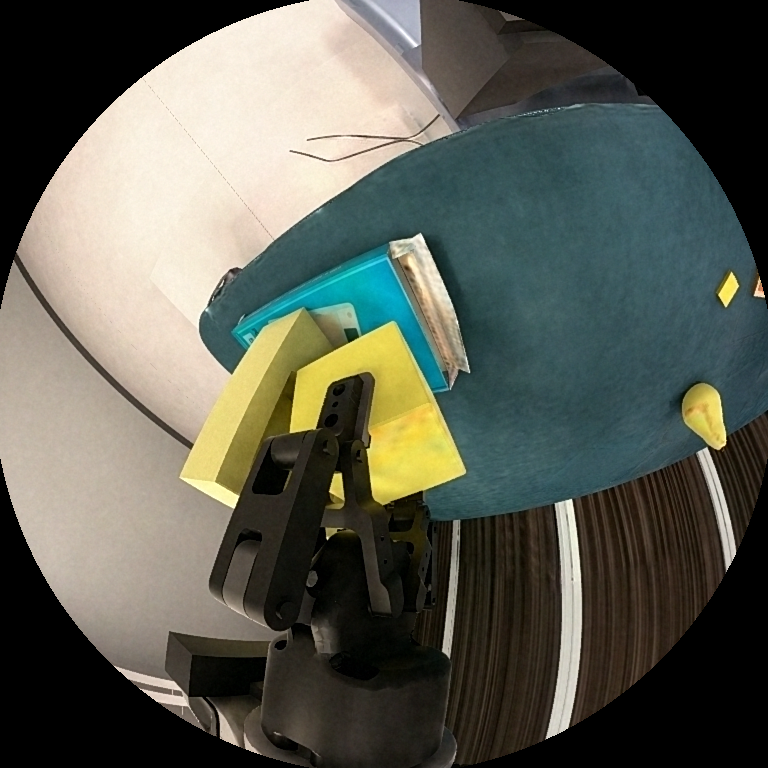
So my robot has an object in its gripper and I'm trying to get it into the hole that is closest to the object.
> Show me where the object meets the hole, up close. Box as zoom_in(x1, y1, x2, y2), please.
zoom_in(240, 250, 530, 540)
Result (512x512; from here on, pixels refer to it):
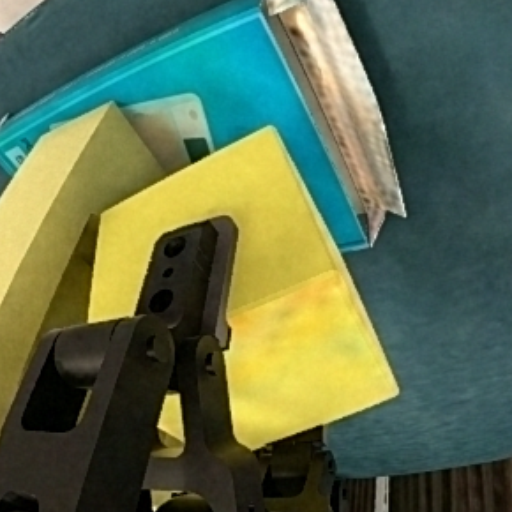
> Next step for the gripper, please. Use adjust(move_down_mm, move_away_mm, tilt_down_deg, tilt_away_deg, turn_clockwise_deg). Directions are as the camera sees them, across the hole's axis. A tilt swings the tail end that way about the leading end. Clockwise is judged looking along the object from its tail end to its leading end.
adjust(0.2, 0.1, 15, -10, 0)
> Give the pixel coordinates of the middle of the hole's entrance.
[122, 346]
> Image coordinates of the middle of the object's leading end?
[153, 342]
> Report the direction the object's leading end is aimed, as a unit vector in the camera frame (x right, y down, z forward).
[-0.89, 0.43, 0.16]
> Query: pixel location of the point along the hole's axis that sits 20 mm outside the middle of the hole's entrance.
[165, 341]
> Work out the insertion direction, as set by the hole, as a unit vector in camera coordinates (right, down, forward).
[-0.90, 0.21, 0.39]
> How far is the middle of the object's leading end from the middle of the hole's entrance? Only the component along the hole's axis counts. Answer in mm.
14.7 mm
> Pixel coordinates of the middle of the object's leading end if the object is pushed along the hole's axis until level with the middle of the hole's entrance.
[122, 345]
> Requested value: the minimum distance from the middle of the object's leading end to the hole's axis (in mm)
0.2 mm
